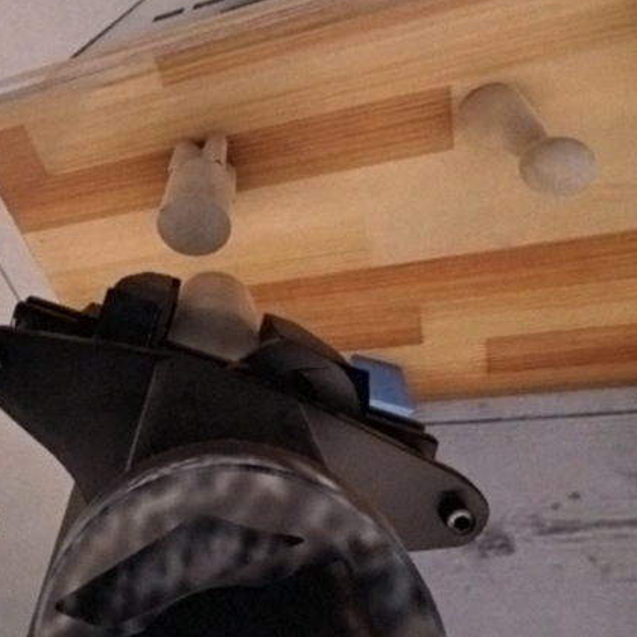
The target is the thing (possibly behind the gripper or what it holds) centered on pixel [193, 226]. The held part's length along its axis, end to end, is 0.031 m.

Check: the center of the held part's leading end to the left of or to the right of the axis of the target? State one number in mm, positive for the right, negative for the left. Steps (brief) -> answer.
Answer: Leading end at (214, 308), target at (193, 226)
Gap along the axis ≈ 22.5 mm
Pushed straight on, it lands at (218, 267)
Its miss has a component of 29.7 px to the right
Scale that way ≈ 2.58 px/mm
Offset = 29.7 / 2.58 = 11.5 mm
Answer: 11.5
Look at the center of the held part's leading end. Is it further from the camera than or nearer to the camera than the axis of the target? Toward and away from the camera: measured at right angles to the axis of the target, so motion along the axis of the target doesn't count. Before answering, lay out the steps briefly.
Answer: Leading end at (214, 308), target at (193, 226)
Gap along the axis ≈ 22.5 mm
Pushed straight on, it lands at (218, 267)
Its miss has a component of 36.7 px further from the camera
Scale that way ≈ 2.05 px/mm
Offset = 36.7 / 2.05 = 17.9 mm
Answer: further
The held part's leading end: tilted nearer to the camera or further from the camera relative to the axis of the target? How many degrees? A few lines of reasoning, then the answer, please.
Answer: Leading end at (214, 308)
20 mm back along its center line: (211, 336)
If it were straight, that would be at (210, 354)
The difference has a component of 14.6 px nearer to the camera
At about 2.19 px/mm, that's 14.6 / 2.19 = 6.7 mm
Its tail end leans asin(6.7 / 20) = 20° that way, so its leading end points further from the camera
Answer: 20° further
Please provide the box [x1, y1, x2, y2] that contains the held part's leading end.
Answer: [174, 270, 255, 346]
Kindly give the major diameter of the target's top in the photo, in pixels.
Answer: 75
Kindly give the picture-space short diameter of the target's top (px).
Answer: 61
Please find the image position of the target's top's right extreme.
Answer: (231, 232)
